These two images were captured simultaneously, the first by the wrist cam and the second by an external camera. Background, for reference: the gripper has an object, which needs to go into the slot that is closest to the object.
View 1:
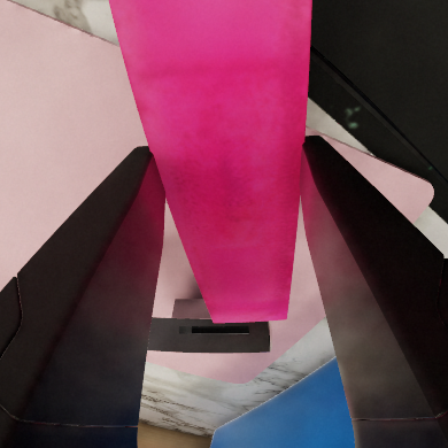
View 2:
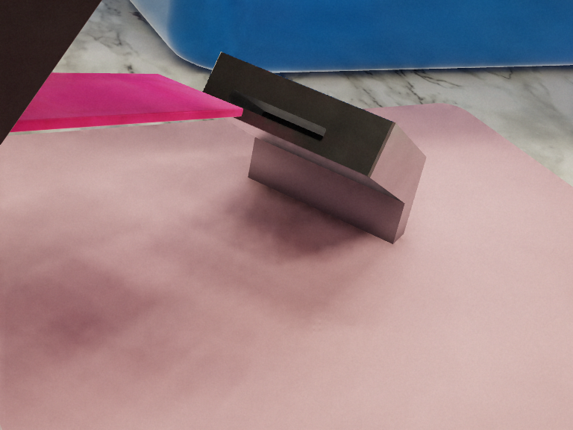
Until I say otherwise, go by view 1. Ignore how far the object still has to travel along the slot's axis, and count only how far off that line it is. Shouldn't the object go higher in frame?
No
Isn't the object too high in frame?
Yes
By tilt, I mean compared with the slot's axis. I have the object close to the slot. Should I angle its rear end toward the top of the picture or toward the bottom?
Bottom
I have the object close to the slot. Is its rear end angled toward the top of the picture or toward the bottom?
Top
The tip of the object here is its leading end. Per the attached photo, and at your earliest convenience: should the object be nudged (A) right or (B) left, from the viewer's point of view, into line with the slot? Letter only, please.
B
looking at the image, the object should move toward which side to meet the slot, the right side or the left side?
the left side
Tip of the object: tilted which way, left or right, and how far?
2° to the left
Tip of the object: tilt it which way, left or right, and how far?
2° to the right
